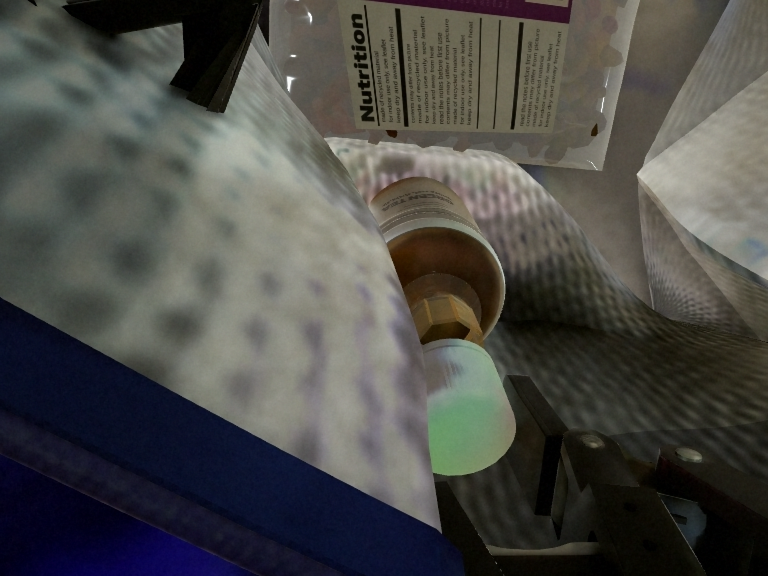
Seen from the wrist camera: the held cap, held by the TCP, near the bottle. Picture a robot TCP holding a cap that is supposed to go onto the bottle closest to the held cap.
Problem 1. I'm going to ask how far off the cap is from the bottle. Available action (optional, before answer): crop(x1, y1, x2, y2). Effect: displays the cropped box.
crop(320, 260, 570, 510)
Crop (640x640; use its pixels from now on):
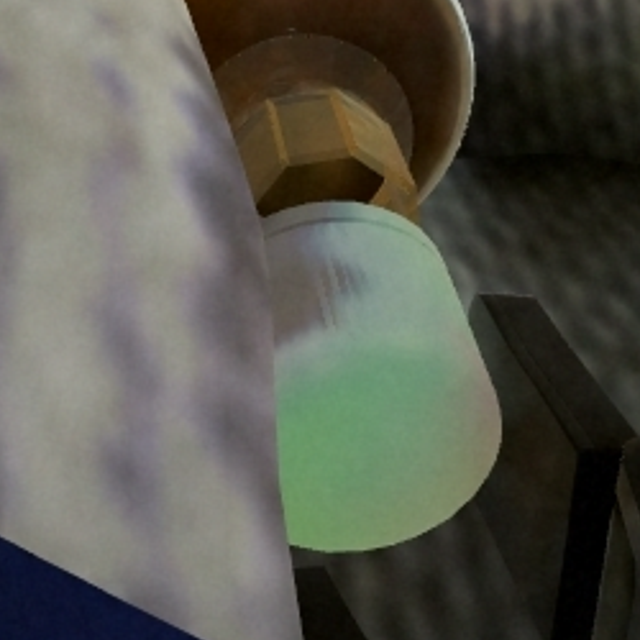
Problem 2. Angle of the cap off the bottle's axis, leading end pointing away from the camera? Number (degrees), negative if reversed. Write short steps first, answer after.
If it were straight, the cap would be seen about 30° from end-on
It's seen about 42° from end-on
Its rear end leans 42 - 30 = 12° farther from the camera, so its leading end points closer to the camera
Final answer: -12
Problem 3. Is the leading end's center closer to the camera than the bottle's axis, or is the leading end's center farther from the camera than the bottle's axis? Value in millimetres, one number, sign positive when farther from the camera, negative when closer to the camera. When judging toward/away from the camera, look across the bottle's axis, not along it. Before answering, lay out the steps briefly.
Leading end at (319, 305), bottle at (329, 234)
Gap along the axis ≈ 23.2 mm
Pushed straight on, it lands at (299, 218)
Its miss has a component of 22.3 px closer to the camera
Scale that way ≈ 6.81 px/mm
Offset = 22.3 / 6.81 = 3.3 mm
Final answer: -3.3
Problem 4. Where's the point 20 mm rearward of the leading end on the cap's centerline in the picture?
(344, 430)
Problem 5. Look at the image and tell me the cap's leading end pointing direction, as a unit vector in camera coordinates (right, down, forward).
[-0.04, -0.53, 0.85]
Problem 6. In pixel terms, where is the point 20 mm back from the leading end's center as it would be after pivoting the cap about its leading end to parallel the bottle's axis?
(341, 399)
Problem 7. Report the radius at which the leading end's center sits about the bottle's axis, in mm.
4.6 mm
